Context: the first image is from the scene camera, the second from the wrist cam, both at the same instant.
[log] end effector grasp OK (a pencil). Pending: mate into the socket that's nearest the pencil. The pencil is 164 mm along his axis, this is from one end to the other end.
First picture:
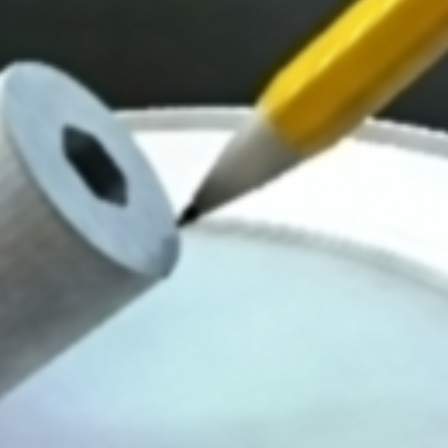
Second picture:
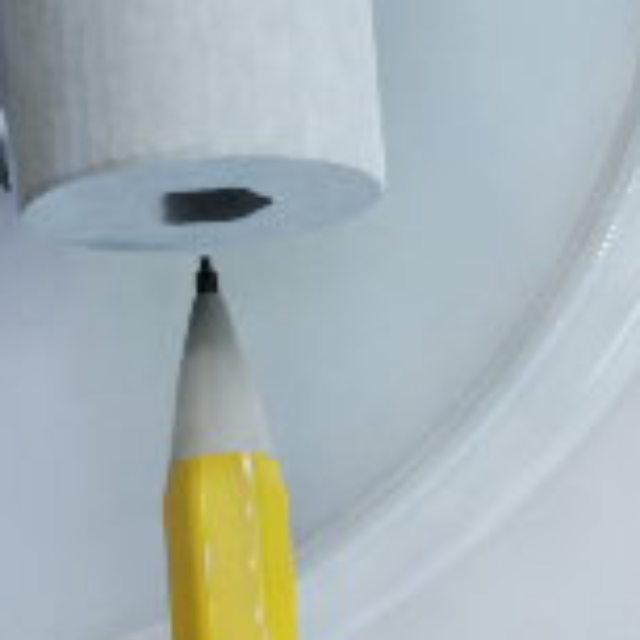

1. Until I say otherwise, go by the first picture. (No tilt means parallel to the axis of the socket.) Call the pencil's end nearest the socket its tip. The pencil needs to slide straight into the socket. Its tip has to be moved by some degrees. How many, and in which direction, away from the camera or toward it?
3.0 degrees, toward the camera.
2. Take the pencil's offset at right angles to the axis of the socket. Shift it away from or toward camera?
Toward
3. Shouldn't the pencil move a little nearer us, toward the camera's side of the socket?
Yes
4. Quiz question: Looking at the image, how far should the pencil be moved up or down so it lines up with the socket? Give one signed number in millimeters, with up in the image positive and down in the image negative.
+8.1 mm
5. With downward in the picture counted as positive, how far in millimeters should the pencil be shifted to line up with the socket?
-8.1 mm
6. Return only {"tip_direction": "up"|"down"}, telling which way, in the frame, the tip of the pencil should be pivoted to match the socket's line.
{"tip_direction": "up"}
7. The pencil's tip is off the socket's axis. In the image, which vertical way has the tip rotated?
Down
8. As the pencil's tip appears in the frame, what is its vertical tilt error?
Tip tilted down
